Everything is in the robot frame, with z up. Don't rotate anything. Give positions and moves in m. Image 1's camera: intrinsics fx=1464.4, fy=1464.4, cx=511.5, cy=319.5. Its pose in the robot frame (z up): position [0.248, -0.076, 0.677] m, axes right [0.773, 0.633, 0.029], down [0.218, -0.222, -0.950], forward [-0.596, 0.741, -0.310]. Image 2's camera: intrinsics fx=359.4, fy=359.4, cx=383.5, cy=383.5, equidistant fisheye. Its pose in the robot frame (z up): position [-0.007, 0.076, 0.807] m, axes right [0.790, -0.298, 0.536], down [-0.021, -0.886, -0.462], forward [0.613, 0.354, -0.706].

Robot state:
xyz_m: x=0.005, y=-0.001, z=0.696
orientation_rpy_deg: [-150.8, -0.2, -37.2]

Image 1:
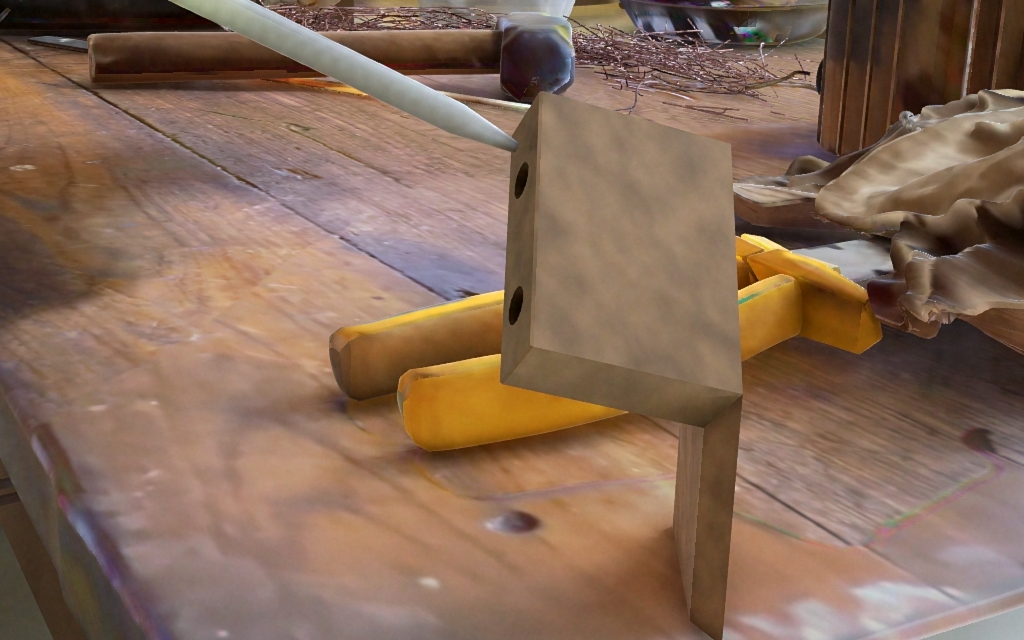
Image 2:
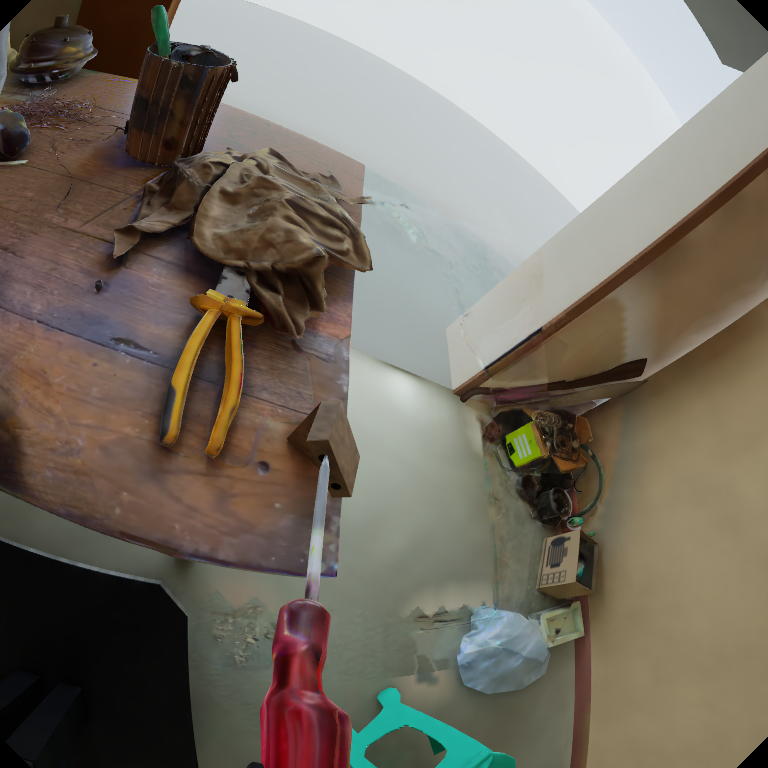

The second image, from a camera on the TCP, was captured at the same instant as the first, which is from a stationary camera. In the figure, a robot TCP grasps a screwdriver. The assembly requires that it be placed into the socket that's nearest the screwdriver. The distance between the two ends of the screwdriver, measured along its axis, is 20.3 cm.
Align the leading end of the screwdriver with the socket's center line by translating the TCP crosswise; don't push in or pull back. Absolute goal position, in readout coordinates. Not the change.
x=0.005, y=-0.002, z=0.691
